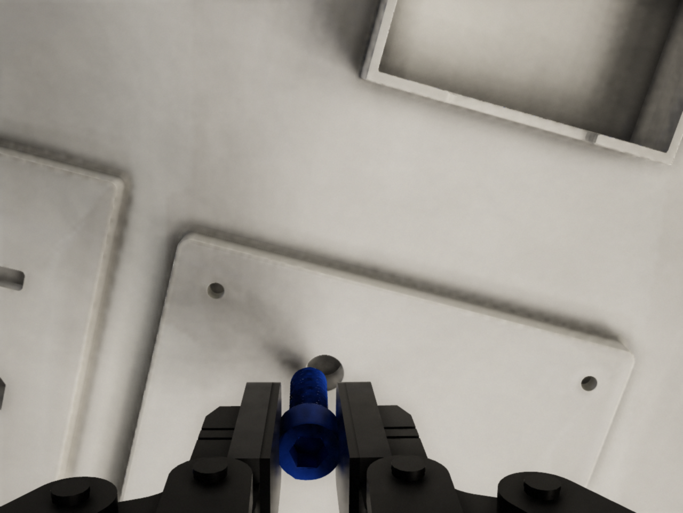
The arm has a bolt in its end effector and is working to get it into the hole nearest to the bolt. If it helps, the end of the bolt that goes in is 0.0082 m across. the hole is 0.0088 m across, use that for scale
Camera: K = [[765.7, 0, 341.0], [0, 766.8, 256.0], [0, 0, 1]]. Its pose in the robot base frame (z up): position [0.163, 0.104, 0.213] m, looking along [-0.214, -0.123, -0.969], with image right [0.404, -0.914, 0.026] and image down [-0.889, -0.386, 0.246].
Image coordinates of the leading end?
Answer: (308, 383)

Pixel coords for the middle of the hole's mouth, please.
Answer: (324, 373)

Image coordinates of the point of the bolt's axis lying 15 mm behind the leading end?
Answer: (308, 417)

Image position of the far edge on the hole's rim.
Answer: (324, 391)

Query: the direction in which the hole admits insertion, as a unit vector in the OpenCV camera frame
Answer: [-0.03, -0.25, 0.97]

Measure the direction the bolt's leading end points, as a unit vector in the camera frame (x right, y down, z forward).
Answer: [-0.04, -0.32, 0.95]

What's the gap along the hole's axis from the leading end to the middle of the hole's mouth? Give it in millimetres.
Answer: 5.6 mm

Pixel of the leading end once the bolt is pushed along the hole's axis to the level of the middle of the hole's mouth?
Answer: (309, 373)

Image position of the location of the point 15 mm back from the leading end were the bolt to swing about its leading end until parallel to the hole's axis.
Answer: (307, 412)

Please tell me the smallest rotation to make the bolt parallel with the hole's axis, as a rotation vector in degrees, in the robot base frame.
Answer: [-2, 4, 0]

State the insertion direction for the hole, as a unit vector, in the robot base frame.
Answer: [0.00, 0.00, -1.00]

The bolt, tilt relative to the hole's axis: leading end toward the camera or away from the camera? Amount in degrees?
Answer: Toward, 4 degrees

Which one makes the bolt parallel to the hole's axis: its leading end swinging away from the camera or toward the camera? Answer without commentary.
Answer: Away

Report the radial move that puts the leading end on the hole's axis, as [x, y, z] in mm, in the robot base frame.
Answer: [1.4, -3.3, 0.0]

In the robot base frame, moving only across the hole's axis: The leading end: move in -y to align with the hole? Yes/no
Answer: Yes
